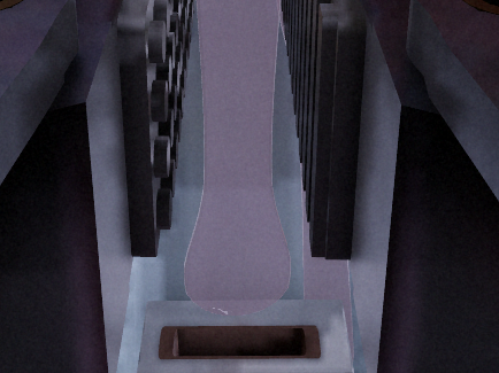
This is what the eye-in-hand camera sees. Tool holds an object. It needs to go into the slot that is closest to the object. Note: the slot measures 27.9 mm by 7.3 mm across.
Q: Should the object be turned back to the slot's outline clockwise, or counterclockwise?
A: clockwise

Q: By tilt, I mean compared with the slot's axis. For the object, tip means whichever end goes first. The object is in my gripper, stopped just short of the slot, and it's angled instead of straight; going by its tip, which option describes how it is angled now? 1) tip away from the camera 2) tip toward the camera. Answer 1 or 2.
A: 1

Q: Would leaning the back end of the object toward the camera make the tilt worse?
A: Yes

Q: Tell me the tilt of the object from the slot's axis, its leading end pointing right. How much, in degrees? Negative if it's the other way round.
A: -1

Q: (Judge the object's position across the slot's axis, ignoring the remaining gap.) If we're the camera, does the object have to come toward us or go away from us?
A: toward us

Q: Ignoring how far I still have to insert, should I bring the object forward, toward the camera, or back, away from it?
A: I should bring it forward.
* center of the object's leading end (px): (237, 313)
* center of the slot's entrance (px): (239, 341)
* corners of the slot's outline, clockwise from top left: (174, 329), (303, 328), (306, 355), (172, 356)
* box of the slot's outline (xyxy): [172, 328, 306, 356]
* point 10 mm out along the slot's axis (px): (237, 304)
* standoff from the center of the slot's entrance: 0.1 cm
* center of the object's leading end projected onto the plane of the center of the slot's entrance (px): (237, 315)
